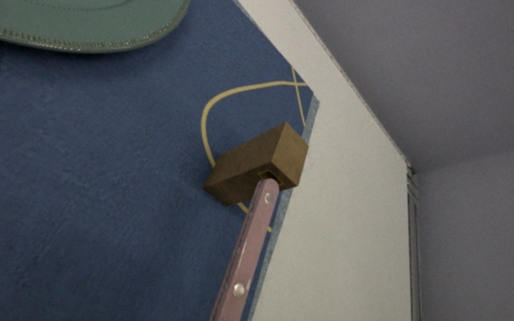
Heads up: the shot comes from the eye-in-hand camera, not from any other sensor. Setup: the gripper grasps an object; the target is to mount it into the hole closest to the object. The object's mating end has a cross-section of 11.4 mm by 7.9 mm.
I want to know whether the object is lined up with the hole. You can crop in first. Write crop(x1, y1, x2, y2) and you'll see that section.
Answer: crop(210, 150, 310, 250)
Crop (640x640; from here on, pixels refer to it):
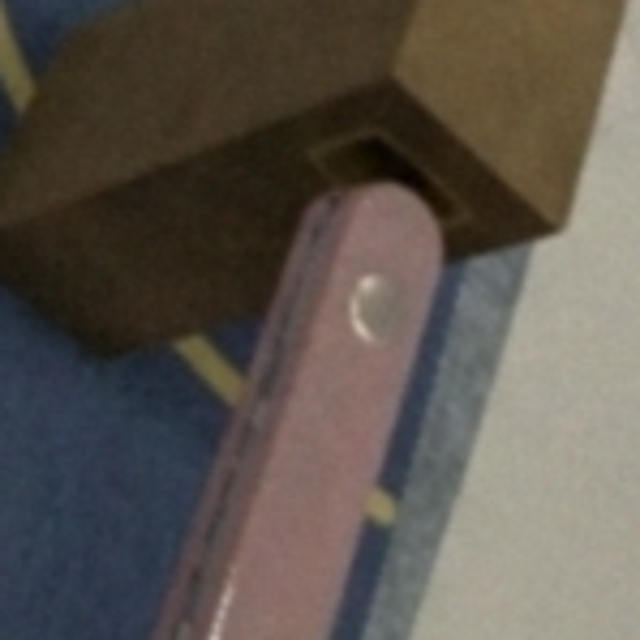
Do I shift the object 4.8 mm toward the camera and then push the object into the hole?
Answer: Not yet. That move goes the wrong way. Tilt the object's back end 9 degrees toward the camera, pivoting on its leading end. Twist it 2 degrees counterclockwise, as seen from its back end. Move the object 4.8 mm away from the camera. Then guide it straight in.
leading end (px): (387, 197)
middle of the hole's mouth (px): (389, 185)
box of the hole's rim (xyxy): [312, 133, 466, 233]
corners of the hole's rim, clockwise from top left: (312, 157), (378, 133), (466, 212), (398, 233)
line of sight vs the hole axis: 55 degrees
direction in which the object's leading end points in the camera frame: [0.31, -0.82, 0.48]
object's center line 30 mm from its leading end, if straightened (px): (281, 496)
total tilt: 9 degrees
